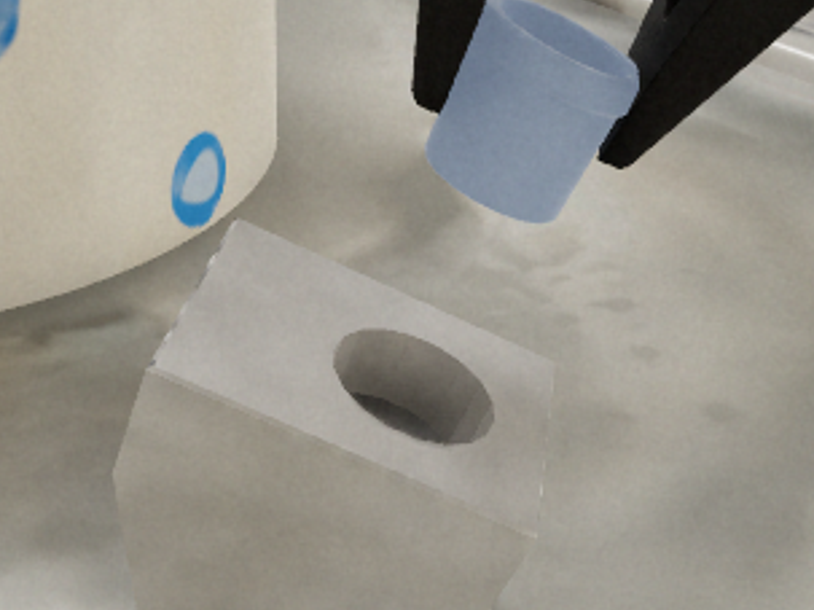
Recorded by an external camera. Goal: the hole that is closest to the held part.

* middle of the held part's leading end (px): x=490, y=183
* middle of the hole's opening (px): x=415, y=384
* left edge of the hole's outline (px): x=336, y=344
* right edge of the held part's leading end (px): x=556, y=220
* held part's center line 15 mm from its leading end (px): x=557, y=55
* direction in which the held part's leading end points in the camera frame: [-0.41, 0.71, 0.58]
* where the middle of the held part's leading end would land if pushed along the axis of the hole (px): x=412, y=339

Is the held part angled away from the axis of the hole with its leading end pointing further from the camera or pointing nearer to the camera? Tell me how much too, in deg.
nearer, 5°

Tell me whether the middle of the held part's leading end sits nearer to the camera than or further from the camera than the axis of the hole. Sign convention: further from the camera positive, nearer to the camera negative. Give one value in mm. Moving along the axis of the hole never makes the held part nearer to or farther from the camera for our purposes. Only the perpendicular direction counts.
9

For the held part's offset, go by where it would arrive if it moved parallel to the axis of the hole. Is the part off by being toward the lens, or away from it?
Away from the lens, 9 mm.

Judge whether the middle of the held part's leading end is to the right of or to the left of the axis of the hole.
left
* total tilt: 5°
